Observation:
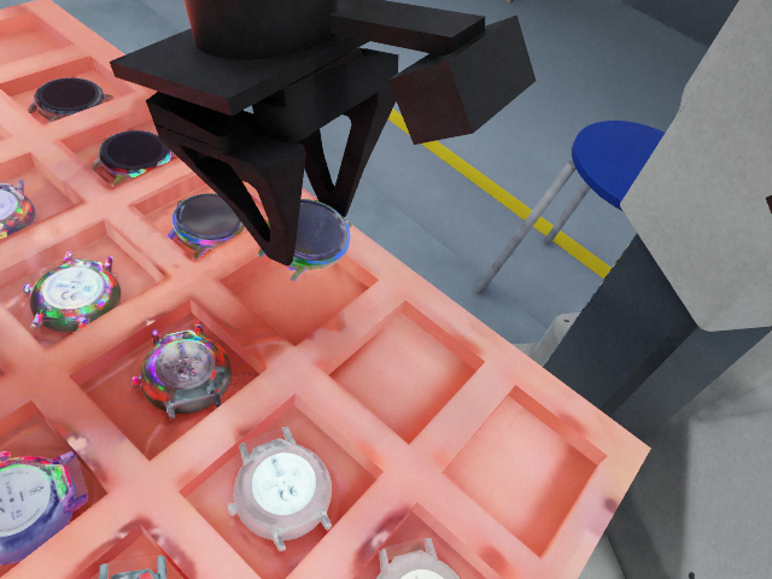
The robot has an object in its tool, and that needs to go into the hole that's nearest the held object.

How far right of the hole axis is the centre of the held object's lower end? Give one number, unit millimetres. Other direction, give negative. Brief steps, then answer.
Bottom at (306, 242), hole at (301, 280)
Gap along the axis ≈ 31.8 mm
Pushed straight in, it lands at (301, 281)
Its miss has a component of 0.5 px right
Scale that way ≈ 1.81 px/mm
Offset = 0.5 / 1.81 = 0.3 mm
So: +0.3

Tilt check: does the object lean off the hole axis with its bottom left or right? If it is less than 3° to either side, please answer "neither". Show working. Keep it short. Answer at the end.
Bottom at (306, 242)
10 mm back along its center line: (309, 230)
If it were straight, that would be at (307, 228)
The difference has a component of 1.8 px right
At about 2.0 px/mm, that's 1.8 / 2.0 = 0.9 mm
Its top leans asin(0.9 / 10) = 5° that way, so its bottom points left
So: left

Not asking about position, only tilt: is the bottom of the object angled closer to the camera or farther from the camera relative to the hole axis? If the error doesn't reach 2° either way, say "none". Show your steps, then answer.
If it were straight, the object would be seen about 44° from end-on
It's seen about 39° from end-on
Its top leans 44 - 39 = 5° closer to the camera, so its bottom points farther from the camera
So: farther
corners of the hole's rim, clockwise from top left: (218, 281), (307, 224), (379, 280), (294, 347)
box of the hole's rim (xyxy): [218, 224, 379, 347]
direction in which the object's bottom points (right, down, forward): [-0.27, 0.55, 0.79]
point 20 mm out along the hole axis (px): (304, 256)
